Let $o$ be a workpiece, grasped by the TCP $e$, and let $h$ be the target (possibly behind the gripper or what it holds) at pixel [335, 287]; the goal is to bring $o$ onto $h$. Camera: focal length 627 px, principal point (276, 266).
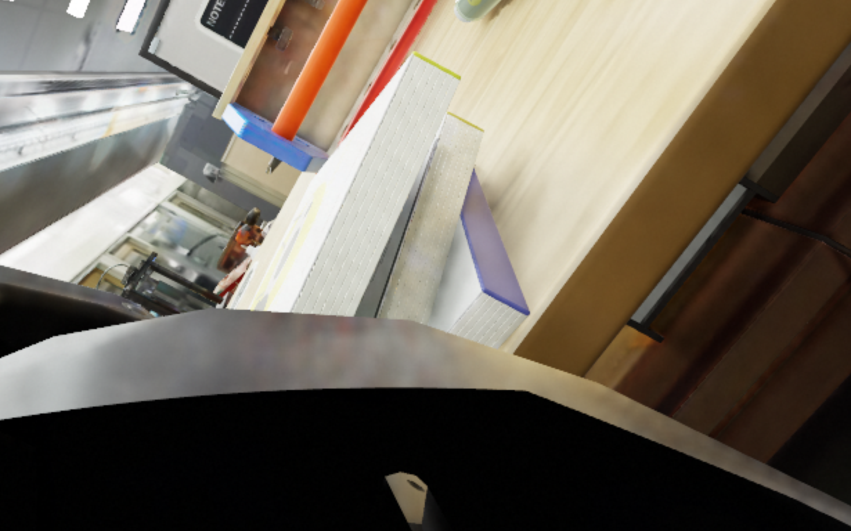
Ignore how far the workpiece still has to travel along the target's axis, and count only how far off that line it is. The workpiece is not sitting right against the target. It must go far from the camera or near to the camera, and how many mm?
Far from the camera, by 26.9 mm.
